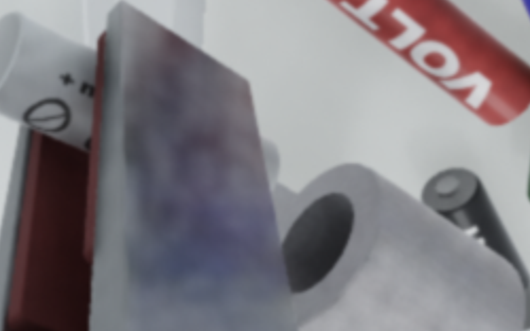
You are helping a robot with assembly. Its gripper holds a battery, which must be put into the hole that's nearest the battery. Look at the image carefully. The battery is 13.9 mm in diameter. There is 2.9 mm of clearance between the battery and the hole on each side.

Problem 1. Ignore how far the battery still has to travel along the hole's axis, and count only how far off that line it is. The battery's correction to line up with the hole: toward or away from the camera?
Away

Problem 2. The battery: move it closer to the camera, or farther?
Farther

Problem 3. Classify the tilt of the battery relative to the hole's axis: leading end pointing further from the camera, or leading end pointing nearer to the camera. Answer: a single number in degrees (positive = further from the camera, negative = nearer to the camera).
13

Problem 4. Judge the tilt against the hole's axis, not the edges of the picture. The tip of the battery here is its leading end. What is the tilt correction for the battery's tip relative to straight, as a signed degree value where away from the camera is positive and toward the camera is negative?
-13°

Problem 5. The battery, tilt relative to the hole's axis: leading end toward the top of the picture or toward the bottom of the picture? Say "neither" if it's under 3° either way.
Up

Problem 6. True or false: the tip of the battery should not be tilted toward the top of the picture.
True
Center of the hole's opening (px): (313,242)
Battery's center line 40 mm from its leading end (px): (55,85)
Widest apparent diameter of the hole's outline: 114 px
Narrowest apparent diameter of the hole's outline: 58 px
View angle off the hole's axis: 60°
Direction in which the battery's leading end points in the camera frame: [0.78, 0.34, 0.53]
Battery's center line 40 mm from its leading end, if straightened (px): (55,49)
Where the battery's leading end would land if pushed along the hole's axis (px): (332,226)
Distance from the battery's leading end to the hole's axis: 0.47 cm
